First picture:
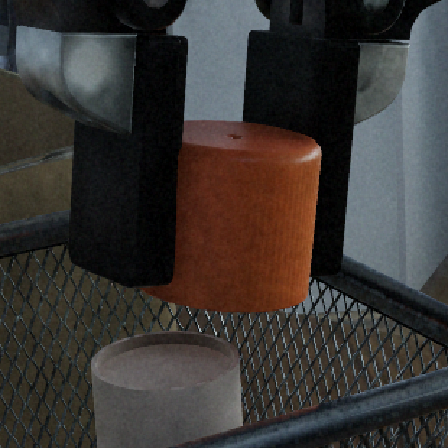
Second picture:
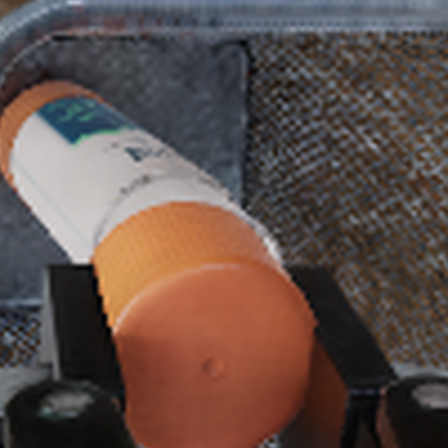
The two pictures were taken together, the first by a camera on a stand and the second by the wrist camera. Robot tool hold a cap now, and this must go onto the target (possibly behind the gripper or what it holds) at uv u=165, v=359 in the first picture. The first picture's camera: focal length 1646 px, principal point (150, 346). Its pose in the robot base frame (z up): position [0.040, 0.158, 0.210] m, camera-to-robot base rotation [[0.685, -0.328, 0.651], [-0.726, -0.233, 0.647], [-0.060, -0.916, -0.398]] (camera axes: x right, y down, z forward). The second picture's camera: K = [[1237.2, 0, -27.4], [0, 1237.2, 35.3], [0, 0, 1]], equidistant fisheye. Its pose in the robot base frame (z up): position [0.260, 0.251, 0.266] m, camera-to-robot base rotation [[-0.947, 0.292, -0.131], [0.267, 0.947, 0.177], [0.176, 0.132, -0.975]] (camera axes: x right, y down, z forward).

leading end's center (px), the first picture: (220, 287)
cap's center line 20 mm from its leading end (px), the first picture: (231, 163)
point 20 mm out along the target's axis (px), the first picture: (157, 242)
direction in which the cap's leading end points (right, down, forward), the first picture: [-0.07, 0.95, 0.31]
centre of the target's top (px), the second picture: (211, 287)
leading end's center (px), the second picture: (178, 296)
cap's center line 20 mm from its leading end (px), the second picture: (206, 352)
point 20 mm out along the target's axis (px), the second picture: (263, 334)
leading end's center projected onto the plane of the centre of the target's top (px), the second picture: (153, 271)
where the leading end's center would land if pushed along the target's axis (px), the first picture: (223, 350)
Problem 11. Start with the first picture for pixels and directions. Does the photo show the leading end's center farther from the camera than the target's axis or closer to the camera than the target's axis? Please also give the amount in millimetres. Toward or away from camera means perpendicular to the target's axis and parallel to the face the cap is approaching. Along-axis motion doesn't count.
farther, 2 mm
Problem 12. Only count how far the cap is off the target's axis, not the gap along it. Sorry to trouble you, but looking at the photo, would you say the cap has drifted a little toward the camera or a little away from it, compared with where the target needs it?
away
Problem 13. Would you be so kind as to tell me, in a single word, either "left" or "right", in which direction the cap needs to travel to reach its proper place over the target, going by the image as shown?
left
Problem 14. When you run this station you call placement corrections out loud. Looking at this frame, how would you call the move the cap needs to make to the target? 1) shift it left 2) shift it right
1
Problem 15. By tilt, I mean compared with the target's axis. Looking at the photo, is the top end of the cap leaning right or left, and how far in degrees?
Right, 7.7°
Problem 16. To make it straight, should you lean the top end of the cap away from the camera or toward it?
toward
